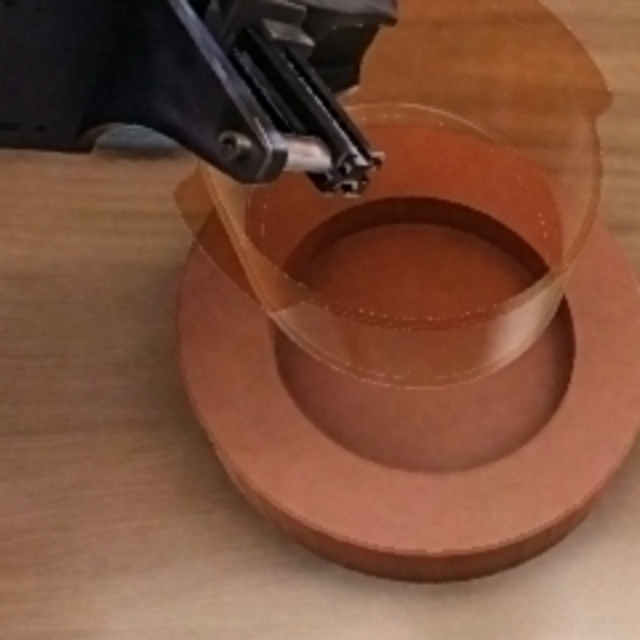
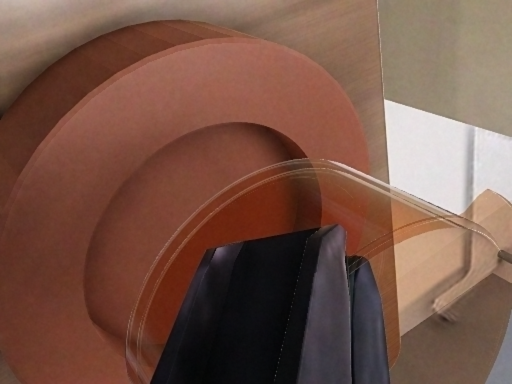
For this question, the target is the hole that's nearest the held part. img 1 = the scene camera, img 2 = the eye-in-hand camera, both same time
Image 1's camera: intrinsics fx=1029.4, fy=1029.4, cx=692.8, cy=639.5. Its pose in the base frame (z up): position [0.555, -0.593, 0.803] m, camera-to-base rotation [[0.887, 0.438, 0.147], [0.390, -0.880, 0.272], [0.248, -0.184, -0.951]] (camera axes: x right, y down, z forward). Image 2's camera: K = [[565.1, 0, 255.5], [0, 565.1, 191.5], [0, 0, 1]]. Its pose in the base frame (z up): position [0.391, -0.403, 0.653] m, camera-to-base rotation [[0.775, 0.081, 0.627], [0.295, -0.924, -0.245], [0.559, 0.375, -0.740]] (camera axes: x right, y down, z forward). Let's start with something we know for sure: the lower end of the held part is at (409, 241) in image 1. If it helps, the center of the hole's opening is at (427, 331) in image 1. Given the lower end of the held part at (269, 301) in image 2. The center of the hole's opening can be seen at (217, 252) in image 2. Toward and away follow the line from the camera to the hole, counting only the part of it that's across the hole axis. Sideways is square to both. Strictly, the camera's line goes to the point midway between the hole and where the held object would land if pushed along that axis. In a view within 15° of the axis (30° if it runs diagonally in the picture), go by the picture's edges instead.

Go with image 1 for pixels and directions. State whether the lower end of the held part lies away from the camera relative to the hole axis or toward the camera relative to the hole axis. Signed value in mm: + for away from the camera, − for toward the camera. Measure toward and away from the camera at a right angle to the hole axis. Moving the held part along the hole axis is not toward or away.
6.4
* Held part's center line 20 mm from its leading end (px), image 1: (408, 195)
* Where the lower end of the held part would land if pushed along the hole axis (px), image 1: (411, 309)
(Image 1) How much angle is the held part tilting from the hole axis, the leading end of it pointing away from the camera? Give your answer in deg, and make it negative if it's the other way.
1.2
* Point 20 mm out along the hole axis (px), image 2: (253, 284)
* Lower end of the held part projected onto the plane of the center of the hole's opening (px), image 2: (202, 241)
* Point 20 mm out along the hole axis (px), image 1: (427, 296)
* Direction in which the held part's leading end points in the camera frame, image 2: [-0.56, -0.39, 0.73]
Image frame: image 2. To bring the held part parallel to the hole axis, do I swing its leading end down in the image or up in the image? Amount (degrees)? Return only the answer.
0.7 degrees down
